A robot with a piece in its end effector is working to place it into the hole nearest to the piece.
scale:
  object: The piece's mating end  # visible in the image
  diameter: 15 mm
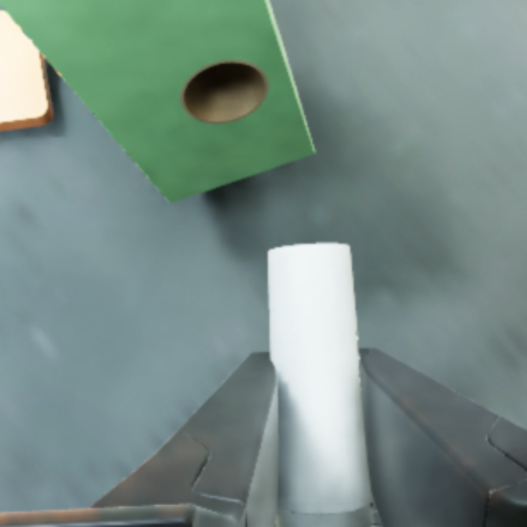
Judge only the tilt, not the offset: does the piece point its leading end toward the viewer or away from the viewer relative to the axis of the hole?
toward
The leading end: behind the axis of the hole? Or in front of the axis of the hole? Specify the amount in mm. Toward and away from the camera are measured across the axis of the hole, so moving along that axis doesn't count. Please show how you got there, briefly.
Leading end at [308, 248], hole at [225, 93]
Gap along the axis ≈ 36.2 mm
Pushed straight in, it lands at [261, 78]
Its miss has a component of 4.5 px toward the viewer
Scale that way ≈ 3.65 px/mm
Offset = 4.5 / 3.65 = 1.2 mm
Final answer: in front, 1.2 mm
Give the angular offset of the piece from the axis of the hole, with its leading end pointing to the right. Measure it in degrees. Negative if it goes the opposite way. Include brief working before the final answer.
Leading end at [308, 248]
30 mm back along its center line: [318, 427]
If it were straight, that would be at [356, 423]
The difference has a component of 37.4 px to the left
At about 6.32 px/mm, that's 37.4 / 6.32 = 5.9 mm
Its tail end leans asin(5.9 / 30) = 11° that way, so its leading end points to the right
Final answer: 11
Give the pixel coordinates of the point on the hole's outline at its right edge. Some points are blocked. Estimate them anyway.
[265, 82]
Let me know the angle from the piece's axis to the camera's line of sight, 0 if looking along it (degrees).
84°
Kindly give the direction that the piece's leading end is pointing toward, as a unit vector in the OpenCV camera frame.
[-0.06, -1.00, 0.01]
